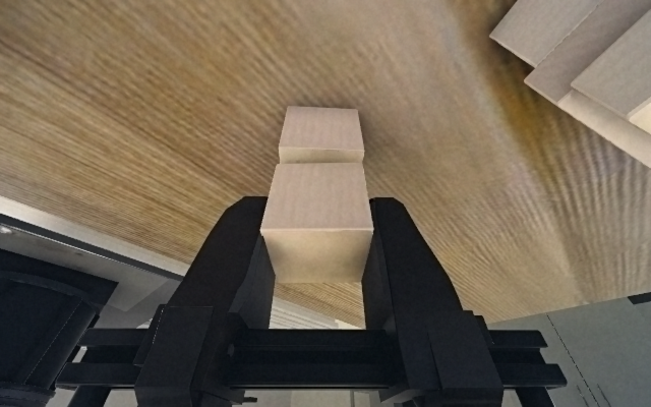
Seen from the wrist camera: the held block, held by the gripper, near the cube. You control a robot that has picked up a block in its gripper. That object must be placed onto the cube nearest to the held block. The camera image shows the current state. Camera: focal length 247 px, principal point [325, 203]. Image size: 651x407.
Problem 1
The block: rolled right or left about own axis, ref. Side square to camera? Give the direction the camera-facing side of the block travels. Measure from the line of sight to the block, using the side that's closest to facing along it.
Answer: Left
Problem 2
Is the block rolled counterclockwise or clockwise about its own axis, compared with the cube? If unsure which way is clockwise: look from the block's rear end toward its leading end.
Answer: Counterclockwise
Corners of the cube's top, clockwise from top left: [277, 146], [365, 150], [354, 208], [284, 205]
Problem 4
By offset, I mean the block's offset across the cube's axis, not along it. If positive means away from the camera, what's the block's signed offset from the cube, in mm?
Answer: +1.8 mm
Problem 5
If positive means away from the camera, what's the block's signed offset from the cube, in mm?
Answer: +1.8 mm
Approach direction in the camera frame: [0.01, -0.74, 0.67]
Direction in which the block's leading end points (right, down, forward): [0.00, -0.73, 0.69]
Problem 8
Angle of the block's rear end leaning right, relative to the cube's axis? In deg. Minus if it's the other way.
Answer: 0
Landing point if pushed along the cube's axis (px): [320, 184]
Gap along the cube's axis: 4.3 mm
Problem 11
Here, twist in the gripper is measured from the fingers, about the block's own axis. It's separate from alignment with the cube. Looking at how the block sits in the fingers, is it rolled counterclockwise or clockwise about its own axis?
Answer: Counterclockwise
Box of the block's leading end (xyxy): [276, 161, 362, 217]
